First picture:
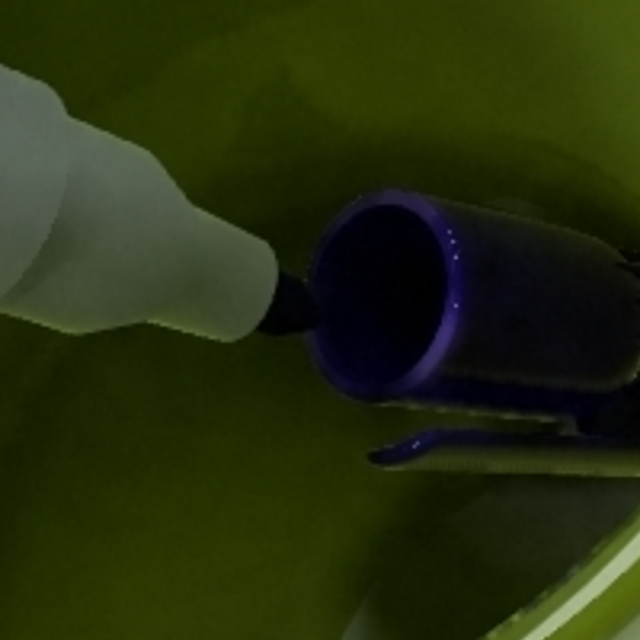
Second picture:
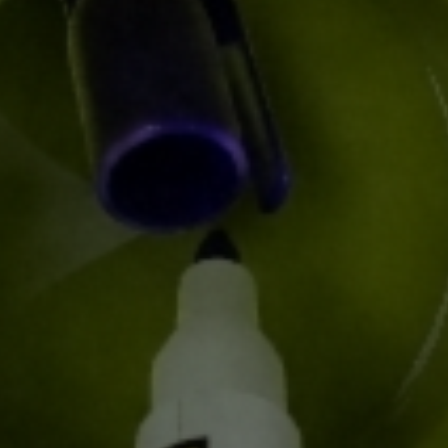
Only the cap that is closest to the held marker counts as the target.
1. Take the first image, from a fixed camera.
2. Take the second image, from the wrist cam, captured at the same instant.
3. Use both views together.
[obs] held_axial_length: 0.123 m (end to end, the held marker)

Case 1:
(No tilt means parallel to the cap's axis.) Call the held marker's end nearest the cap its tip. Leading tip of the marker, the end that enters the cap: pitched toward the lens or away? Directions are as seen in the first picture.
Toward the lens

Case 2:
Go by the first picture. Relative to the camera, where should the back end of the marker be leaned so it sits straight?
Toward the camera

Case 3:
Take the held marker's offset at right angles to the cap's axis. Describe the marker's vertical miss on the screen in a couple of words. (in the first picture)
Too far down

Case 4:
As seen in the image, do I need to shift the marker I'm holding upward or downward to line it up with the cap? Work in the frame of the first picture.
upward

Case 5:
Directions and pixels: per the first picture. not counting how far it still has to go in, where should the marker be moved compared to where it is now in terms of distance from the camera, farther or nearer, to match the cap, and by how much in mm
farther, 2.1 mm

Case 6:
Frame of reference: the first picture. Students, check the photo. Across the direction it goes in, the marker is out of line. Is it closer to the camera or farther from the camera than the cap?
Closer

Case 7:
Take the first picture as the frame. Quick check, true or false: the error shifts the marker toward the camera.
True

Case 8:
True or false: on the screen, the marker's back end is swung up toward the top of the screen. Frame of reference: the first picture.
True

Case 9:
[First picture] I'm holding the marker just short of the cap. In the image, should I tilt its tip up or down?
Up

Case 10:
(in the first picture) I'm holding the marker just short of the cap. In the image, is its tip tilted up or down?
Down
